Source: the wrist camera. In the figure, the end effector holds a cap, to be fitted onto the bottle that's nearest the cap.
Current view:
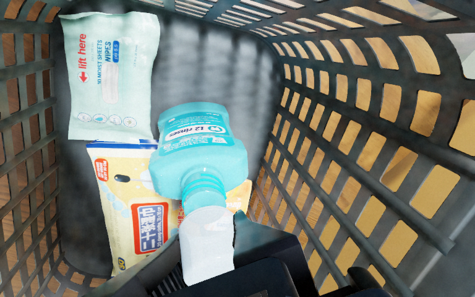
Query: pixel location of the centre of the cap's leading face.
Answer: [207, 222]
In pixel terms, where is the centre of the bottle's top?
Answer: [205, 209]
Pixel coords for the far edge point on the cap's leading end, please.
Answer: [209, 236]
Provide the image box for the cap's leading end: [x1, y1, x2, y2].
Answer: [182, 205, 232, 236]
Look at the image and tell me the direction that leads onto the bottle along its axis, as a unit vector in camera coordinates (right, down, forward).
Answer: [-0.19, -0.44, 0.88]
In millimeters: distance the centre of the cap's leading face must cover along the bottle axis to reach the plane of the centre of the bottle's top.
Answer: 8.4 mm
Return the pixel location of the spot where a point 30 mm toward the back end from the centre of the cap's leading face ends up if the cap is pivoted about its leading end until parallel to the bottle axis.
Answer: [213, 264]
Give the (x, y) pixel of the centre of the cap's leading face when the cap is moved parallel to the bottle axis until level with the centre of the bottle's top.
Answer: [206, 212]
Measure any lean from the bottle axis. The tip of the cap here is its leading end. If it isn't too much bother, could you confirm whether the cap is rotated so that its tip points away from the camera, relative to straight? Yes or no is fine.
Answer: No
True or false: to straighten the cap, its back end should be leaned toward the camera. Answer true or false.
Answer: true
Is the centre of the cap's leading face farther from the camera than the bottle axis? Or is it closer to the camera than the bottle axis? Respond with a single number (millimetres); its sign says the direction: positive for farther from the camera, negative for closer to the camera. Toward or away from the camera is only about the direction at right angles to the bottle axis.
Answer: 2.8
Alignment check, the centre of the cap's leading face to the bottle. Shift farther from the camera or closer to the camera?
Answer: closer
